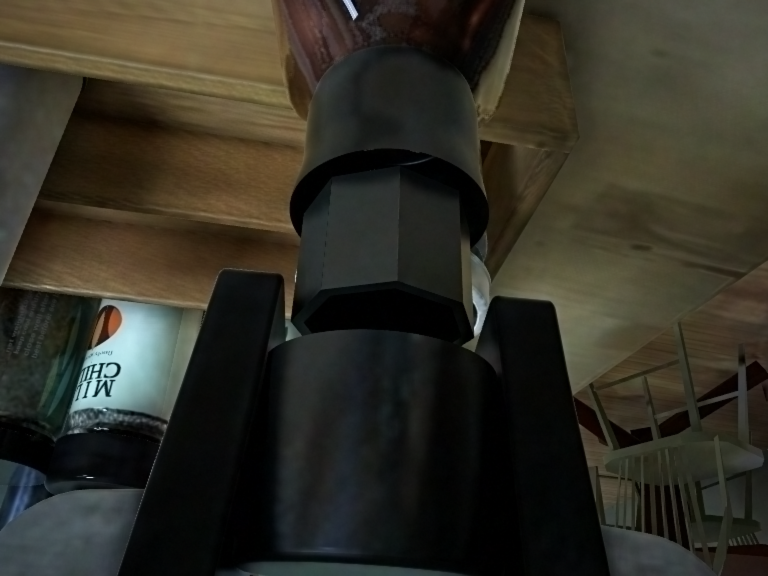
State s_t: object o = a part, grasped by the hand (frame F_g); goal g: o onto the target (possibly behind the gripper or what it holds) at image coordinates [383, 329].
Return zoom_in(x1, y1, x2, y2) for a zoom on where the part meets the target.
zoom_in(240, 130, 660, 550)
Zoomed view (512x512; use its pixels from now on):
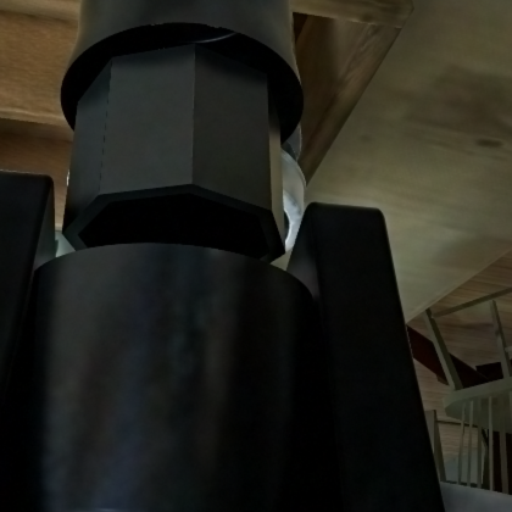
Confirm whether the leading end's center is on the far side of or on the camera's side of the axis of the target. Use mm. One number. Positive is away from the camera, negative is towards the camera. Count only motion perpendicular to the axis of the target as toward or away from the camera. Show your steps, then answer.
Leading end at [169, 302], target at [174, 243]
Gap along the axis ≈ 6.5 mm
Pushed straight on, it lands at [172, 240]
Its miss has a component of 2.8 px towards the camera
Scale that way ≈ 4.93 px/mm
Offset = 2.8 / 4.93 = 0.6 mm
Answer: -0.6
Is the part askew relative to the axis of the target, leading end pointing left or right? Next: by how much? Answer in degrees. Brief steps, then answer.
Leading end at [169, 302]
10 mm back along its center line: [162, 414]
If it were straight, that would be at [164, 412]
The difference has a component of 2.5 px left
At about 11.8 px/mm, that's 2.5 / 11.8 = 0.2 mm
Its rear end leans asin(0.2 / 10) = 1° that way, so its leading end points right
Answer: 1 degree right
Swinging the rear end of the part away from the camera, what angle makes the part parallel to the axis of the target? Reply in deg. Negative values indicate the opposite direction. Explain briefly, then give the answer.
If it were straight, the part would be seen about 66° from end-on
It's seen about 70° from end-on
Its rear end leans 70 - 66 = 4° away from the camera, so its leading end points towards the camera
Answer: -4
